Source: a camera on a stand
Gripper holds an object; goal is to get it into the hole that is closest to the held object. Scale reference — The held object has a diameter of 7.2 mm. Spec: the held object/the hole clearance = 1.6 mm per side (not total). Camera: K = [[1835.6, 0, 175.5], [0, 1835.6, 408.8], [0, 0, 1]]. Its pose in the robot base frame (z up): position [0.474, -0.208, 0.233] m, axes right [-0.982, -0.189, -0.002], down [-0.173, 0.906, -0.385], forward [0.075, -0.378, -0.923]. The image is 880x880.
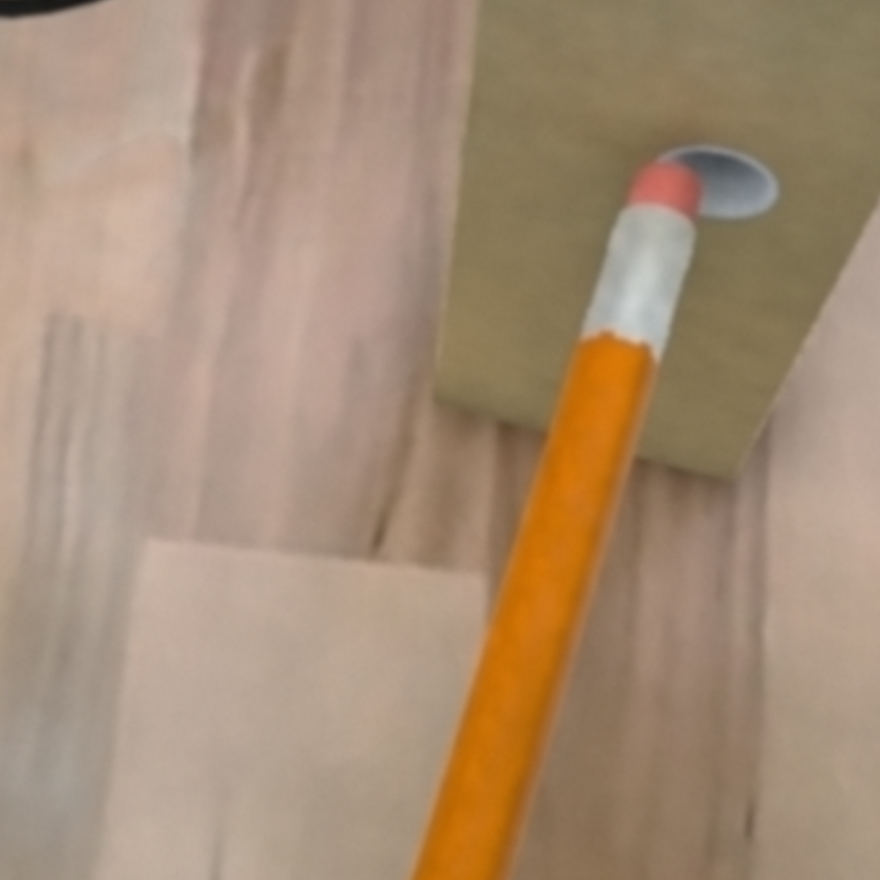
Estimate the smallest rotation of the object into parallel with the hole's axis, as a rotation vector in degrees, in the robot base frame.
[-2, 0, 2]

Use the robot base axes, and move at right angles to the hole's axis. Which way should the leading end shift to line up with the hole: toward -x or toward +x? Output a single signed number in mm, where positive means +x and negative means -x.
-4.3

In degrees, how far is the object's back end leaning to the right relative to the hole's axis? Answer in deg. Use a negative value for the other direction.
-2

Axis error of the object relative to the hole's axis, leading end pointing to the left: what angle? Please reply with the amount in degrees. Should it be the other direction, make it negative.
-2

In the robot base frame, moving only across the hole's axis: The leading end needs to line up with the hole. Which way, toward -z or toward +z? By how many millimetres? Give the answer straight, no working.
-z, 4.5 mm

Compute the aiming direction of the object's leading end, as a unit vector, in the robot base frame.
[-0.16, -0.99, -0.03]

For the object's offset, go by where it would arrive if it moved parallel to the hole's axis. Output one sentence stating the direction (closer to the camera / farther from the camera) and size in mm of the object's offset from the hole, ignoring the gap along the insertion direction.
The object is 5.0 mm closer to the camera.

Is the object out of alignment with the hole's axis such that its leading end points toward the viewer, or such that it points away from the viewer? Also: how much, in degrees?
away, 2°

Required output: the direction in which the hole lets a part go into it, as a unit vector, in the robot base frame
[-0.13, -0.99, 0.00]
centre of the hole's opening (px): x=713, y=183
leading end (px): x=671, y=177
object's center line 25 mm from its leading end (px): x=600, y=411
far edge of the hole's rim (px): x=705, y=212
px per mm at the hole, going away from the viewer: 5.8
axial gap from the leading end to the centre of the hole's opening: 3.5 mm
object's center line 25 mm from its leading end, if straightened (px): x=608, y=417
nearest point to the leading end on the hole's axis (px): x=705, y=214
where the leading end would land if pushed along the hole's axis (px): x=679, y=146
